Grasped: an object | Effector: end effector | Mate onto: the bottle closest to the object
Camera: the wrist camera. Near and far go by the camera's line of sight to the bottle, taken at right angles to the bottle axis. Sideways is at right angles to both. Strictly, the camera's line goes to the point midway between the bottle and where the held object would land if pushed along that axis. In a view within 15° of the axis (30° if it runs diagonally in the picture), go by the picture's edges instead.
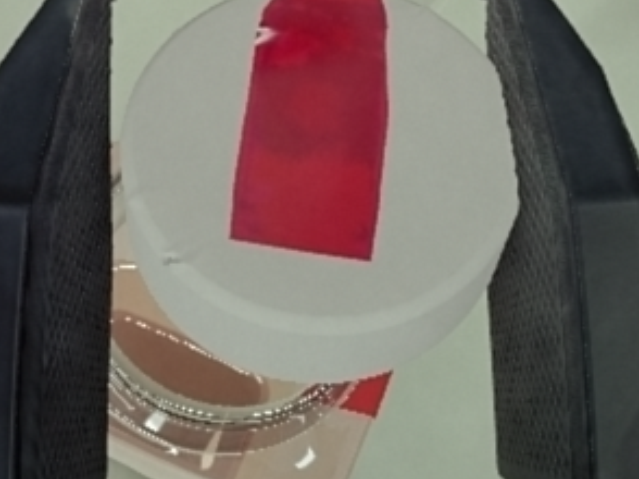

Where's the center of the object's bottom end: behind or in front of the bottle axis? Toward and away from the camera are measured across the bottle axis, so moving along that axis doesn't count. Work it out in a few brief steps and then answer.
Lower end at (317, 199), bottle at (234, 266)
Gap along the axis ≈ 9.8 mm
Pushed straight on, it lands at (298, 228)
Its miss has a component of 65.8 px away from the viewer
Scale that way ≈ 8.16 px/mm
Offset = 65.8 / 8.16 = 8.1 mm
=> behind
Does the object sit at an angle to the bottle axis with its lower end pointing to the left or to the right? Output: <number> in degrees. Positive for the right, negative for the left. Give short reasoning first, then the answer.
Lower end at (317, 199)
10 mm back along its center line: (322, 155)
If it were straight, that would be at (340, 163)
The difference has a component of 20.0 px to the left
At about 10.44 px/mm, that's 20.0 / 10.44 = 1.9 mm
Its rear end leans asin(1.9 / 10) = 11° that way, so its lower end points to the right
=> 11
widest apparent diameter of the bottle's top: 314 px
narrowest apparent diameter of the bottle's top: 289 px
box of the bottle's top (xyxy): [75, 124, 385, 421]
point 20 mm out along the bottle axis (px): (263, 208)
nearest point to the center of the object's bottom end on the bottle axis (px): (247, 241)
